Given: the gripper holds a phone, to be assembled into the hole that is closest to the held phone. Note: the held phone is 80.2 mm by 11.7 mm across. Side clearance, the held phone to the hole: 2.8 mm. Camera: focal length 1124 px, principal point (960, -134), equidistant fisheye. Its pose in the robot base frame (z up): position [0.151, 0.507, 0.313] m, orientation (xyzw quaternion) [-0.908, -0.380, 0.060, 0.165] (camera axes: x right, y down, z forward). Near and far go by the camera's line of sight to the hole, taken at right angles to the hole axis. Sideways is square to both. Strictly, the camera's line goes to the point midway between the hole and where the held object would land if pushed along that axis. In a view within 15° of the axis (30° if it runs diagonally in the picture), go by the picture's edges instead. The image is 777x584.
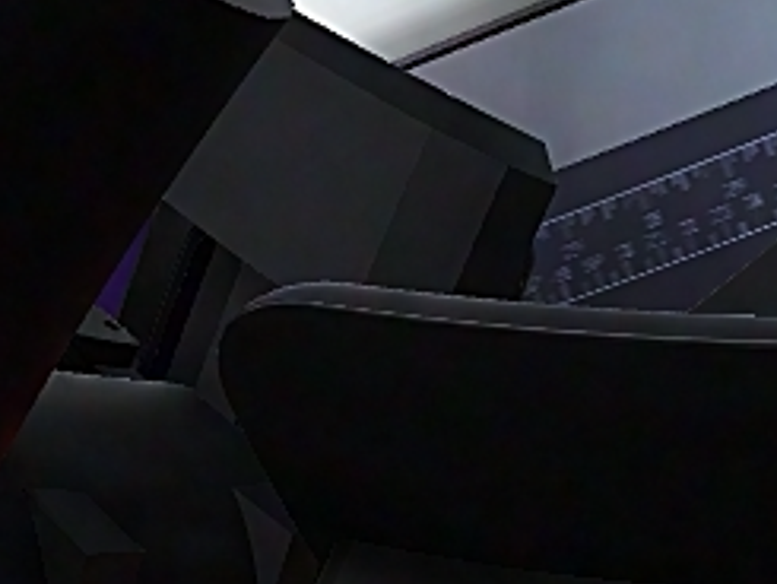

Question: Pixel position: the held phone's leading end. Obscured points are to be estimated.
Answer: (157, 333)

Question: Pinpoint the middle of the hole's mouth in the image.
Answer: (130, 346)

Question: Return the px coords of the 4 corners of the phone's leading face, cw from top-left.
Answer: (190, 216), (213, 220), (132, 440), (107, 444)

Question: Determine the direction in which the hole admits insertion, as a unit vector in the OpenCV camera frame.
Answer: [-0.93, -0.35, 0.11]

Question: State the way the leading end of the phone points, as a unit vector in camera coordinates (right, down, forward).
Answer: [-0.93, -0.37, 0.05]

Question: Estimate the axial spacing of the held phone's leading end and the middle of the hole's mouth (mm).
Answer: 2.7 mm

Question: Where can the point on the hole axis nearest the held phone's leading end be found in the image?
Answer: (137, 351)

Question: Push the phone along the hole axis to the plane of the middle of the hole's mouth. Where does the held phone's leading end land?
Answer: (150, 327)

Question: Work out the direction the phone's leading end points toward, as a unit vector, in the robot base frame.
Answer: [-0.91, -0.41, 0.07]

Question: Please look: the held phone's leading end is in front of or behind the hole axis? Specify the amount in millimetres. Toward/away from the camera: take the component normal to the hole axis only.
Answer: behind, 3.0 mm

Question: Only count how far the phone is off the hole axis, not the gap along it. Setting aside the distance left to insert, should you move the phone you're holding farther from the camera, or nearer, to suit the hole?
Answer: Nearer

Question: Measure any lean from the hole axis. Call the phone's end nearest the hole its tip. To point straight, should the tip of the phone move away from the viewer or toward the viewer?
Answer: away

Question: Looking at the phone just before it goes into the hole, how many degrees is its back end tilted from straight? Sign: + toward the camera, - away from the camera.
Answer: -3°

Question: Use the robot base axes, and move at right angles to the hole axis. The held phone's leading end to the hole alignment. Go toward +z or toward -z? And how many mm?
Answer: +z, 5.7 mm

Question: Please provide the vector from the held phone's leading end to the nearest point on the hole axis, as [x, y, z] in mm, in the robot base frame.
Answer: [2.2, -4.9, 5.7]

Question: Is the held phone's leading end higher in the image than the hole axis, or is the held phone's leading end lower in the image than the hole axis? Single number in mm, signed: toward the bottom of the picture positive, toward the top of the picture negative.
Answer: -7.2

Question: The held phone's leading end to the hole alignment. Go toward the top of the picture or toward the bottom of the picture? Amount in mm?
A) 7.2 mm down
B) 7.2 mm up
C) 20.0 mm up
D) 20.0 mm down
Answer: A

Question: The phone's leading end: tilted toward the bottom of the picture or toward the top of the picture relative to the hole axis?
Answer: down

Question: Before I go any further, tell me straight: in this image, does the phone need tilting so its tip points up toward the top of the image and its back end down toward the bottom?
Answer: Yes

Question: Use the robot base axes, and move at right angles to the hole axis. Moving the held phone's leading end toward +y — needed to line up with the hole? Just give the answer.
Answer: no

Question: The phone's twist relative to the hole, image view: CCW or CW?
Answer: CW
